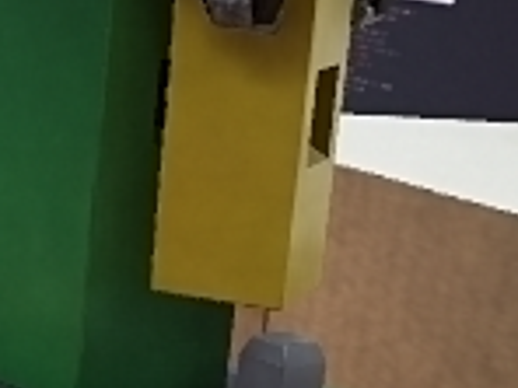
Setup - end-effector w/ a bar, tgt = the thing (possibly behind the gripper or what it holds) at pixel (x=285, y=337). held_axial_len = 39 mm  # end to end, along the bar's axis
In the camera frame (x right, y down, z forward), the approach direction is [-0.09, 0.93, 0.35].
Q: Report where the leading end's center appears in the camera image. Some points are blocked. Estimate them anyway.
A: (236, 288)
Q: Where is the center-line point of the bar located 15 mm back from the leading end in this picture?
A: (251, 141)
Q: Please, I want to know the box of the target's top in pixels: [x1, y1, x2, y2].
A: [244, 329, 326, 346]
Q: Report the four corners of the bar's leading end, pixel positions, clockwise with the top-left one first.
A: (149, 290), (195, 267), (320, 286), (282, 312)
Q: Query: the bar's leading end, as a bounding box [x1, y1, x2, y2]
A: [149, 267, 320, 312]
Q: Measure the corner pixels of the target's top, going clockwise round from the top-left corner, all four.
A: (244, 333), (286, 329), (326, 342), (284, 346)
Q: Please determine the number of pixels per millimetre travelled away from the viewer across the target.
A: 2.1
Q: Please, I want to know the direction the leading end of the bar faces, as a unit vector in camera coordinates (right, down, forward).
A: [-0.07, 0.92, 0.38]
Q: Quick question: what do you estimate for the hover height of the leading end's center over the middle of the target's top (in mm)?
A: 2.9
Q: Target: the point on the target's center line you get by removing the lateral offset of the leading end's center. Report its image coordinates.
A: (289, 309)
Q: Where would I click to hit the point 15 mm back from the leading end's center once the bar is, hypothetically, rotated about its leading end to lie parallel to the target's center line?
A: (254, 140)
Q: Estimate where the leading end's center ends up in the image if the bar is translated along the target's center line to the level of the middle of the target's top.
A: (233, 315)
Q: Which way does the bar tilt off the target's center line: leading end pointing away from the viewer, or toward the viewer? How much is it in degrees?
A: 2° away
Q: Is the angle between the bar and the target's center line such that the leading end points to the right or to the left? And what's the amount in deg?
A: 1° right
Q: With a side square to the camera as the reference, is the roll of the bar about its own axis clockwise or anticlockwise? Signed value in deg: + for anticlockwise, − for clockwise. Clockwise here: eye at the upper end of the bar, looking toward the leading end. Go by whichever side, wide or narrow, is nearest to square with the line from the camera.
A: -17
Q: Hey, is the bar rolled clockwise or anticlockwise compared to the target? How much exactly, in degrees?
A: 30° anticlockwise
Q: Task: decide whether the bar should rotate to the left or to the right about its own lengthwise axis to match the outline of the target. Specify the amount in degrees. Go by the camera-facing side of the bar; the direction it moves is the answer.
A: 30° left
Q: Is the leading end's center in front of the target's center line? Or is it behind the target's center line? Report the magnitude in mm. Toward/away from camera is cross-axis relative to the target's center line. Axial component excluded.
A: 7.8 mm behind
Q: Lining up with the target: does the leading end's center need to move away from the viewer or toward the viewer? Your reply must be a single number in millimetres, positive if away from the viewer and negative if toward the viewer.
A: -7.8
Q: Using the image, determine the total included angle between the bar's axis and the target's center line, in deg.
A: 2
